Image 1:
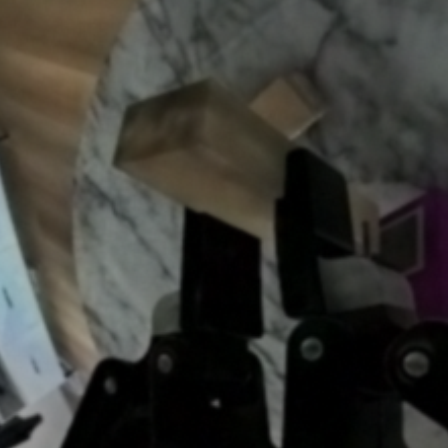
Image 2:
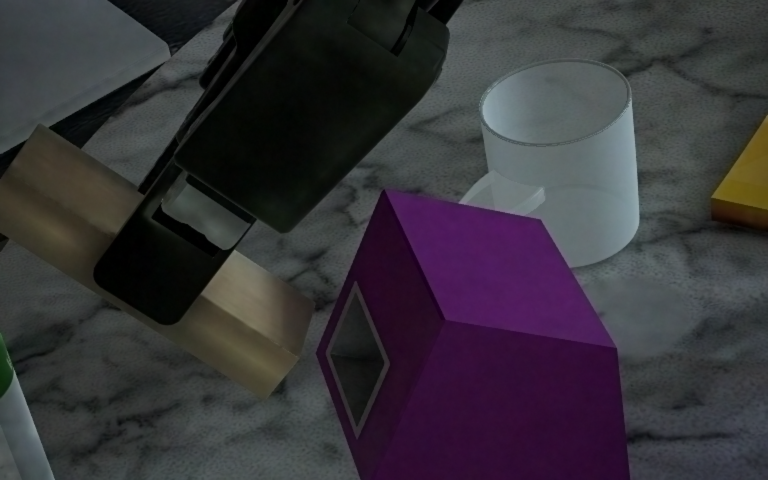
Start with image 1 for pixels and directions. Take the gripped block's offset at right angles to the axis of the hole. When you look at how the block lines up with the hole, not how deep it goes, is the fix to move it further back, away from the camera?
No
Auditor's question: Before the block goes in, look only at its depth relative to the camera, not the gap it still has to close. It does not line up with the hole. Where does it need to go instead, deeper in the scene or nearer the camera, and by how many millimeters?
Nearer the camera, 0.7 mm
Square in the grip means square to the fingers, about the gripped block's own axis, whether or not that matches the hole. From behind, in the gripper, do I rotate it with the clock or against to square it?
against
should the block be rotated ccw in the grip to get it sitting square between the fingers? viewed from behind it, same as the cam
yes
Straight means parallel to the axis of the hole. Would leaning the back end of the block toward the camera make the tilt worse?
Yes
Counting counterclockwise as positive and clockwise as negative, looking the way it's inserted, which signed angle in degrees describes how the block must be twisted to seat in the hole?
5.1°
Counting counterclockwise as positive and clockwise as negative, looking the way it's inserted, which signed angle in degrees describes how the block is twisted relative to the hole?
-5.1°
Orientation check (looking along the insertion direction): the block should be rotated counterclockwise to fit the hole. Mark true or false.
True
